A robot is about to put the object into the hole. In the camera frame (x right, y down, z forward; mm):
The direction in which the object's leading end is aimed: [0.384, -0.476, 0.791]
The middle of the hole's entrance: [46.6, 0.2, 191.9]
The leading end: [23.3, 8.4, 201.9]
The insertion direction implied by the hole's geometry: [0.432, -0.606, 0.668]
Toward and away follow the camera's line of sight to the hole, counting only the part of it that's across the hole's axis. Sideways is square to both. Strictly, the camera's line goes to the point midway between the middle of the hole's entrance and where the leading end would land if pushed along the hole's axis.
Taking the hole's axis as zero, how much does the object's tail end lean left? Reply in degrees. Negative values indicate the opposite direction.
0
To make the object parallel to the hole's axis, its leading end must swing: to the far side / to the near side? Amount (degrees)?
11° to the near side
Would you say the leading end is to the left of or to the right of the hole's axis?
Left
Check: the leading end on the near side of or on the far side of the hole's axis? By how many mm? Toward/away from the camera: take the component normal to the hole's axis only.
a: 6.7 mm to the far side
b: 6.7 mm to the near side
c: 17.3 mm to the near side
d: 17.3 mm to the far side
d
